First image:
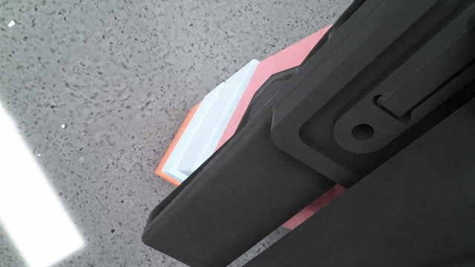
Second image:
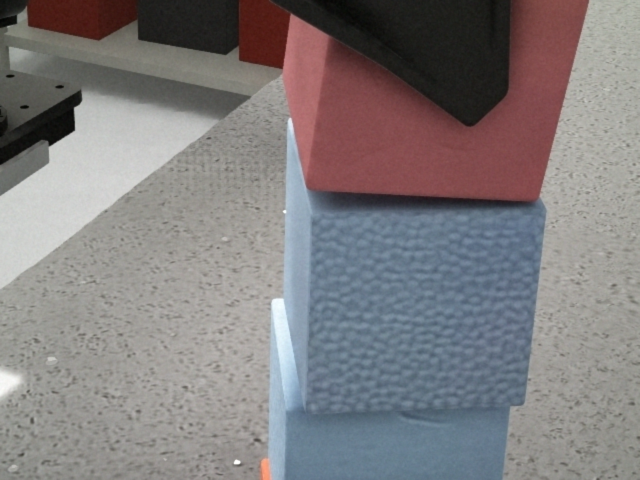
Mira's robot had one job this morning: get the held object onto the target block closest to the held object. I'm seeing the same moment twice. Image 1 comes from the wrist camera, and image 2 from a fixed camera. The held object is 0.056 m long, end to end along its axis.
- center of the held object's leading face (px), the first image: (284, 151)
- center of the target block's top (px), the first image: (279, 146)
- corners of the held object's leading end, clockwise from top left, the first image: (258, 61), (358, 126), (309, 240), (198, 179)
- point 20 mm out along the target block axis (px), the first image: (295, 144)
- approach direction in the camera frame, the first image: [-0.23, 0.06, 0.97]
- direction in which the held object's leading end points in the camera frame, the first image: [-0.37, 0.08, 0.93]
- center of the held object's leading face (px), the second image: (404, 137)
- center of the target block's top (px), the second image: (410, 158)
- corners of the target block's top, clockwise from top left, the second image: (286, 115), (496, 111), (549, 207), (310, 213)
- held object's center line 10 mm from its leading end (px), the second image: (411, 101)
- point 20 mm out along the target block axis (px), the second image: (414, 82)
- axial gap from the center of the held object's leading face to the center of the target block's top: 6 mm
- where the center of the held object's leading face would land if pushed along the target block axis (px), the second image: (402, 160)
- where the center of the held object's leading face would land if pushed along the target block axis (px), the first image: (279, 151)
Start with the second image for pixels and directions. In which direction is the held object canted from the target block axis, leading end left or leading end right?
left
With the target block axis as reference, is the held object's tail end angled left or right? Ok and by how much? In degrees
7 deg right
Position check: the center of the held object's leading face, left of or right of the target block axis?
left
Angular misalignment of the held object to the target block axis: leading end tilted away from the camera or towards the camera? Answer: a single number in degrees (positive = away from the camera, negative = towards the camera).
+6
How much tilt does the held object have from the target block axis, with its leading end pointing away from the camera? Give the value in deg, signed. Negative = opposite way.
+6
